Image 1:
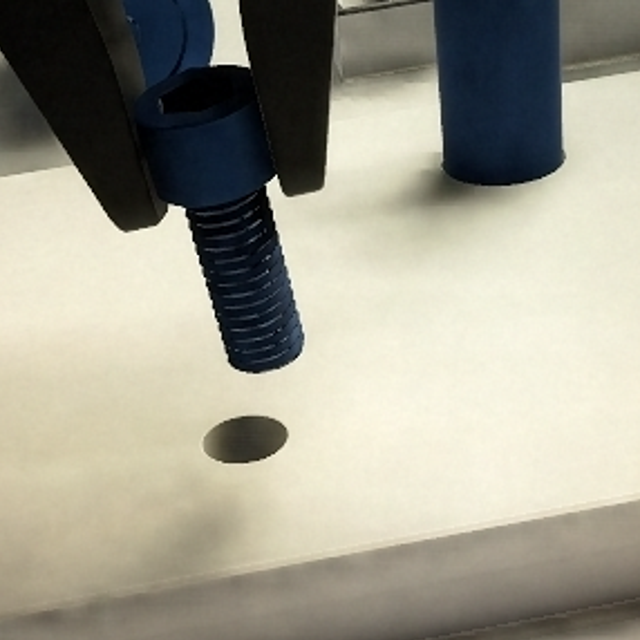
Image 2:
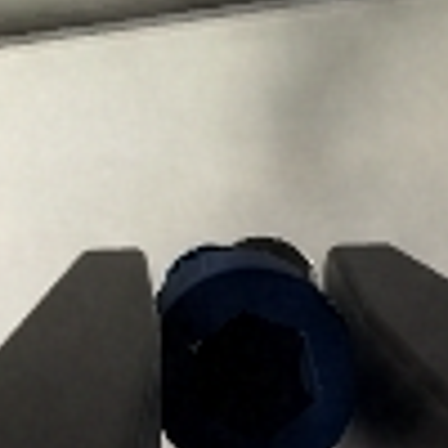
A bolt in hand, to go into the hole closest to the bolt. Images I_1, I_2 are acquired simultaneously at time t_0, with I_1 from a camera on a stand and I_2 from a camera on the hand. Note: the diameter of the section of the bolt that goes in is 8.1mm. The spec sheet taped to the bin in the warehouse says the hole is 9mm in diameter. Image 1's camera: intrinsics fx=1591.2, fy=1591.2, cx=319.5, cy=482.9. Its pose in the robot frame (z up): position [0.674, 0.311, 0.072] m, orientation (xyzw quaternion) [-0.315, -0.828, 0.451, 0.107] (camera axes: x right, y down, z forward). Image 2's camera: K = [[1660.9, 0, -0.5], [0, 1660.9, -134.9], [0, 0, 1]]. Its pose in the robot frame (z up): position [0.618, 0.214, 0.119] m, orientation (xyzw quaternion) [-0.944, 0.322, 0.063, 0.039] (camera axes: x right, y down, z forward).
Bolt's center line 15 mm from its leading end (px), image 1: x=232, y=224
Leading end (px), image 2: x=213, y=297
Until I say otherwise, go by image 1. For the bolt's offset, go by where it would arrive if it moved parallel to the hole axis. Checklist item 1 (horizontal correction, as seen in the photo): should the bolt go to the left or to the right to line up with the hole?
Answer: Left
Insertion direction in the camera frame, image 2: [0.14, 0.03, 0.99]
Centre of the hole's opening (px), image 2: x=263, y=292
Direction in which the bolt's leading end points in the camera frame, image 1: [0.20, 0.76, 0.61]
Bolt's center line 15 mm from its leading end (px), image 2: x=231, y=333
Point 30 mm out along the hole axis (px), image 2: x=269, y=394
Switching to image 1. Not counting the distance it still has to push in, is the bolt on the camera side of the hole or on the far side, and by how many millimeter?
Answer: On the camera side, 2.3 mm.
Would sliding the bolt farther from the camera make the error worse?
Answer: No
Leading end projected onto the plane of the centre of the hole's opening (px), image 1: x=280, y=444
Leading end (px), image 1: x=267, y=352
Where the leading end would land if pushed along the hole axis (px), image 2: x=215, y=266
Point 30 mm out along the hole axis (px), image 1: x=202, y=177
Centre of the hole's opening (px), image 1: x=244, y=438
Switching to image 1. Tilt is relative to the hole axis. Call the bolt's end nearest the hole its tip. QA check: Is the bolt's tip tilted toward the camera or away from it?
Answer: The tip is tilted 3° away from the camera.
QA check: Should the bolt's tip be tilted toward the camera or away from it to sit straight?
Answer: The tip should be tilted 3° toward the camera.
